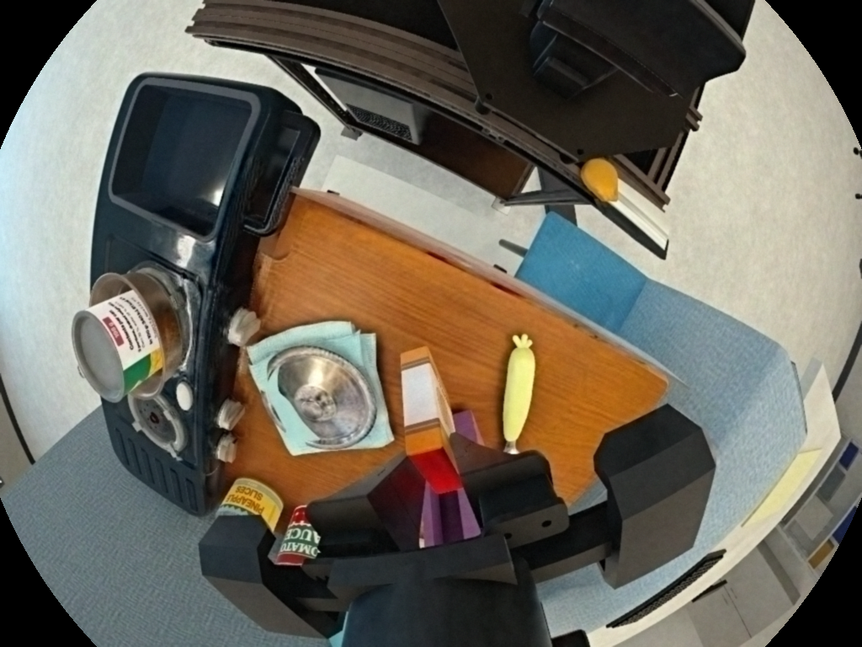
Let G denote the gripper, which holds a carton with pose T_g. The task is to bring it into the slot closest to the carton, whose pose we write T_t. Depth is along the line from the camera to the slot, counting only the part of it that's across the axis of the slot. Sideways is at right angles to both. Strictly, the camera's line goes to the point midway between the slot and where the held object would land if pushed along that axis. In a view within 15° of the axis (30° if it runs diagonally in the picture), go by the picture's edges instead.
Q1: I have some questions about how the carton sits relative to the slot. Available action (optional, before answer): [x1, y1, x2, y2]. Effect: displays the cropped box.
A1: [300, 350, 550, 600]
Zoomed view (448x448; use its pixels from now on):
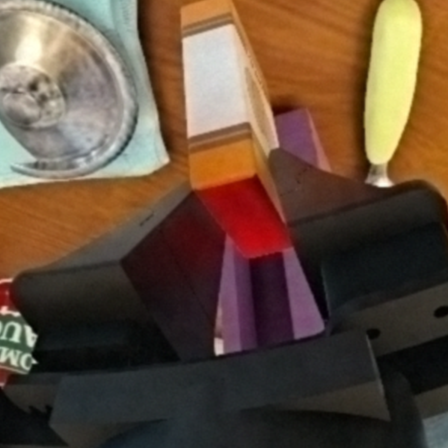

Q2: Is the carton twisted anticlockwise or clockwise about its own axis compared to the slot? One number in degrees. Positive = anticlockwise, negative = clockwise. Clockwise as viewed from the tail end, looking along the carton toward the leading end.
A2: 1

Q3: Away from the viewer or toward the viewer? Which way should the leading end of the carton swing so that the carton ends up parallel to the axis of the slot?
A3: toward

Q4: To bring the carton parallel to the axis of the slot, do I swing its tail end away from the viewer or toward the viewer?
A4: away

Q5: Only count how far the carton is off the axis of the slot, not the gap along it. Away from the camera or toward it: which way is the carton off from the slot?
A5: away

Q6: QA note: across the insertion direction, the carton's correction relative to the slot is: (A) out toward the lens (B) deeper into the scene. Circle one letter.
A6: A

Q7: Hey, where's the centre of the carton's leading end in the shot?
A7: [257, 163]

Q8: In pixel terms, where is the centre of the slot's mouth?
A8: [259, 274]

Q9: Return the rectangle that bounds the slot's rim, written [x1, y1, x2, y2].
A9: [229, 189, 297, 370]

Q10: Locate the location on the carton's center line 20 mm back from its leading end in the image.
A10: [240, 131]

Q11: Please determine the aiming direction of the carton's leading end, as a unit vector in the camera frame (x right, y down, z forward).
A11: [0.30, 0.77, 0.57]

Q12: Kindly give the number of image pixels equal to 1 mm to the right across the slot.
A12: 2.7

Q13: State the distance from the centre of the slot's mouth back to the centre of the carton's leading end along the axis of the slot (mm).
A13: 32.2

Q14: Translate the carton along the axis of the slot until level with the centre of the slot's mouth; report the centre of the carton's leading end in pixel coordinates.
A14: [281, 208]

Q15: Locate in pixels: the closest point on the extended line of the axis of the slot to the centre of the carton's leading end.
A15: [230, 234]
